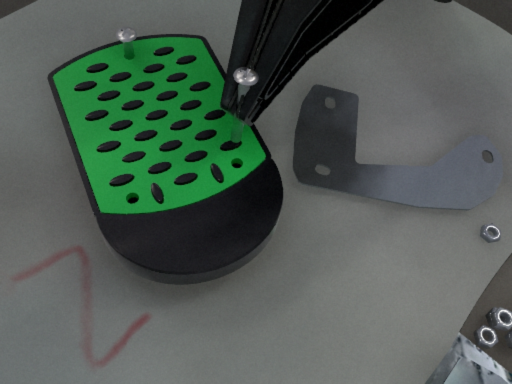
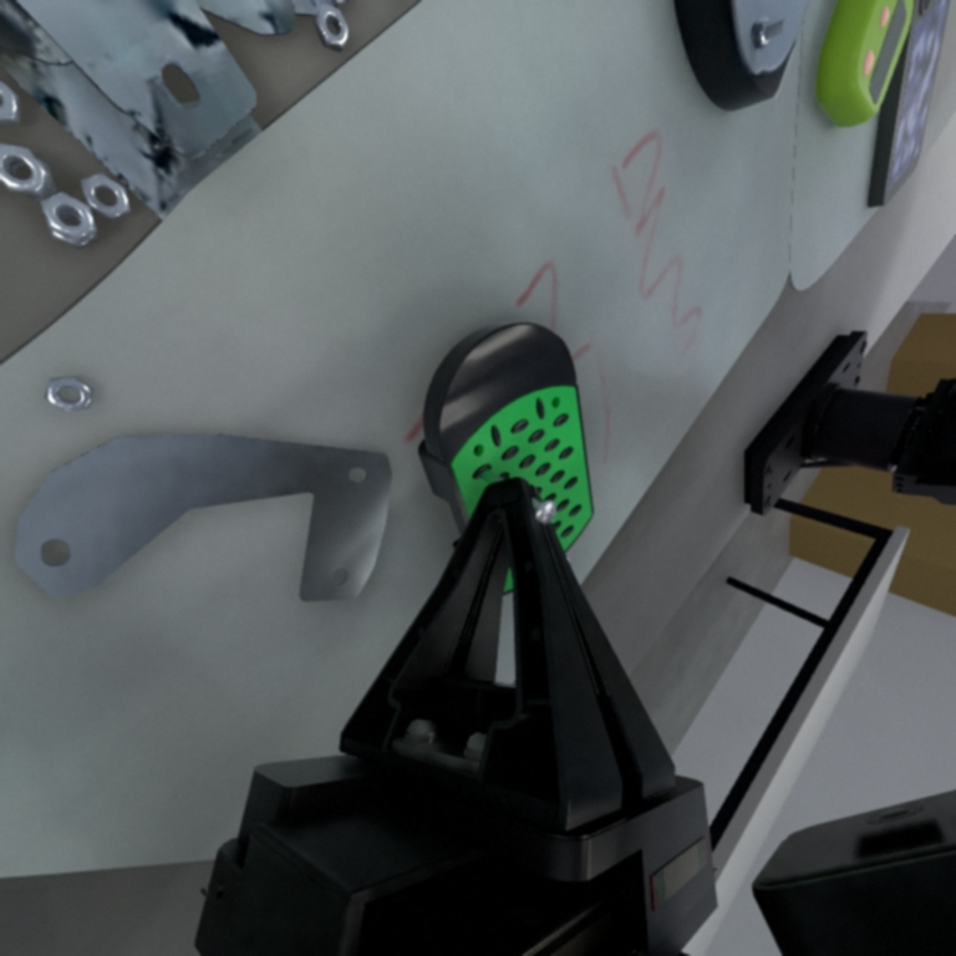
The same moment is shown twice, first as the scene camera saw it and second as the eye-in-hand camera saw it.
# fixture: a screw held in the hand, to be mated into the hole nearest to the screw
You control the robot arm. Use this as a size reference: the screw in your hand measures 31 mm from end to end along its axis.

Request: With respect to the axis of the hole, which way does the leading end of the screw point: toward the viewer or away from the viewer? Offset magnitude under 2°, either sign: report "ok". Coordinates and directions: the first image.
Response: Toward
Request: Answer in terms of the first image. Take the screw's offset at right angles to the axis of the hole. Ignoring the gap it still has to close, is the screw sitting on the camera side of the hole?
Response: No
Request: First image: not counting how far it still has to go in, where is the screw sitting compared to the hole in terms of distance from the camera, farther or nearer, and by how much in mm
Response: farther, 7.4 mm
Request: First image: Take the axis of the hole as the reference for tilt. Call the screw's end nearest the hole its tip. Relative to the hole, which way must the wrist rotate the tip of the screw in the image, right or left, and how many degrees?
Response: Right, 3 degrees
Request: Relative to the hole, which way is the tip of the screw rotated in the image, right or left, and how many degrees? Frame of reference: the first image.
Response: Left, 3 degrees
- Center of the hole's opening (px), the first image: (237, 163)
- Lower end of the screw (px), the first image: (235, 138)
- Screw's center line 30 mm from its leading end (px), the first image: (246, 75)
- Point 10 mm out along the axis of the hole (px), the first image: (238, 146)
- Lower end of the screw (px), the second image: (486, 475)
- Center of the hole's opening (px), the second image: (478, 450)
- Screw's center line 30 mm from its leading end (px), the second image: (546, 513)
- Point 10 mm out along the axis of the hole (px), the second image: (497, 458)
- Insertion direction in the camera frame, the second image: [-0.61, -0.29, 0.74]
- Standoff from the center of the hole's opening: 4.5 mm
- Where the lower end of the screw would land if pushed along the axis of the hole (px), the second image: (478, 471)
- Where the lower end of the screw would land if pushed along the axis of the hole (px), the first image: (235, 146)
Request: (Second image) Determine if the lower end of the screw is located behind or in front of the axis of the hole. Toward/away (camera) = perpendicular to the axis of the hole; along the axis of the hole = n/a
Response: Behind
